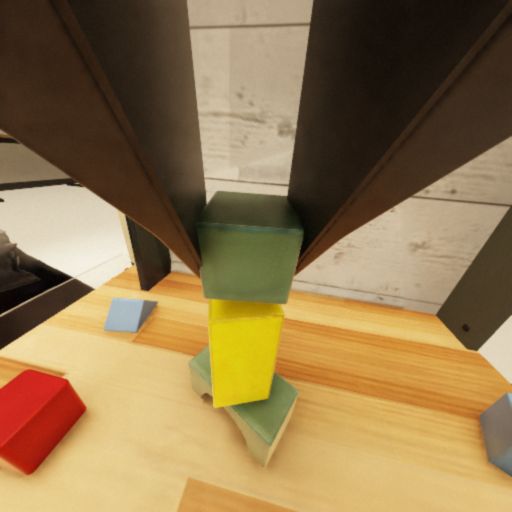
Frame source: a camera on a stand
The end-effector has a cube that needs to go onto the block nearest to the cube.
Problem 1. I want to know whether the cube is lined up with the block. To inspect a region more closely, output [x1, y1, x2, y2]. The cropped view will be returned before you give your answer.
[170, 140, 390, 360]
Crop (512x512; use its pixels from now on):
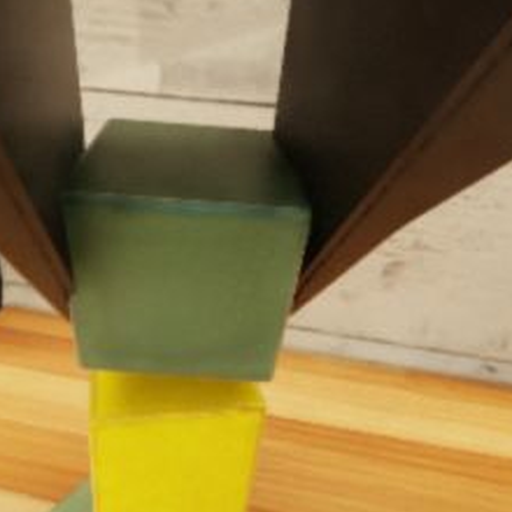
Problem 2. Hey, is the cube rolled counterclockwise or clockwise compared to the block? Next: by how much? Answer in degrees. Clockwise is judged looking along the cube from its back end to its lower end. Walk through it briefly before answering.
Across its lower end, its midline runs from [98, 308] to [265, 321]
Matched to the block, that would run from [96, 320] to [262, 309]
So it's rolled about 12° clockwise
Answer: 12 degrees clockwise
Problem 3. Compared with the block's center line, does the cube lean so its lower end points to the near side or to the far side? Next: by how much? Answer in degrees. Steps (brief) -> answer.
Lower end at [182, 315]
20 mm back along its center line: [187, 213]
If it were straight, that would be at [188, 206]
The difference has a component of 6.1 px to the near side
At about 2.27 px/mm, that's 6.1 / 2.27 = 2.7 mm
Its back end leans asin(2.7 / 20) = 8° that way, so its lower end points to the far side
Answer: 8 degrees to the far side
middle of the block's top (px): [170, 355]
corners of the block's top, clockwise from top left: [93, 315], [227, 309], [269, 405], [87, 422]
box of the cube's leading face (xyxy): [76, 262, 273, 387]
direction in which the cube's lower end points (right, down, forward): [-0.07, 0.81, 0.58]
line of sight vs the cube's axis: 49 degrees
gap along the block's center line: 8.8 mm
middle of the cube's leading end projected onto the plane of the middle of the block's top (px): [179, 355]
